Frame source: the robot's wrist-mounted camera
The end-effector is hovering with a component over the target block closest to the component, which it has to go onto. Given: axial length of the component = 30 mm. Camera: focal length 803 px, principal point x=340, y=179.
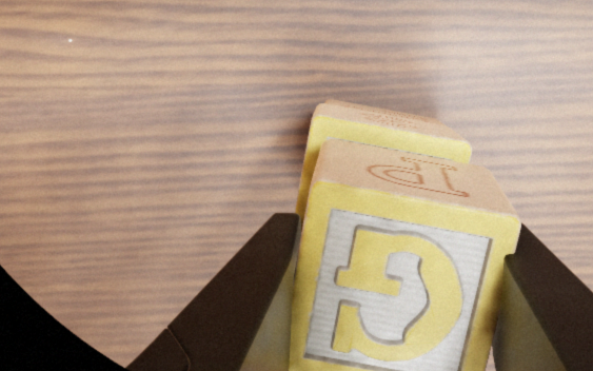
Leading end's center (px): x=391, y=232
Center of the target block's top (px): x=378, y=207
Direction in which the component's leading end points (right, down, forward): [0.03, -0.24, 0.97]
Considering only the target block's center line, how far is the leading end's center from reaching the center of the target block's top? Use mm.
Can't tell exactly when looking along the axis: roughly 0 to 14 mm. A side view would help.
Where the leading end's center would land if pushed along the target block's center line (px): x=389, y=226
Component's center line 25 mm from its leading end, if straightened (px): x=401, y=271
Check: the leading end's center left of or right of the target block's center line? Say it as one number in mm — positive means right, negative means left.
2.1
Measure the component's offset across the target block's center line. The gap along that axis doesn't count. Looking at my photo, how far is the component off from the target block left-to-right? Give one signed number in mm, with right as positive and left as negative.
+2.1 mm
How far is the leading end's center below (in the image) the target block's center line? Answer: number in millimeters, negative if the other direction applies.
3.6
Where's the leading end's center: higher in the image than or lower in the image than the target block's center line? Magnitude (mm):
Lower, 3.6 mm
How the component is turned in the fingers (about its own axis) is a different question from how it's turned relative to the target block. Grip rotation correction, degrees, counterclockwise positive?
+9°
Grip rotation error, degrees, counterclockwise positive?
-9°
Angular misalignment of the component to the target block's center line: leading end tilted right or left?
Right
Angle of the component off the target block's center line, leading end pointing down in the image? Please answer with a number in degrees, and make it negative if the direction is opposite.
-5
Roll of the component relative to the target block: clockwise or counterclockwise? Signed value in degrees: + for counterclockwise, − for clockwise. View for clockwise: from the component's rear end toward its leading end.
0
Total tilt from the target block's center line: 5°
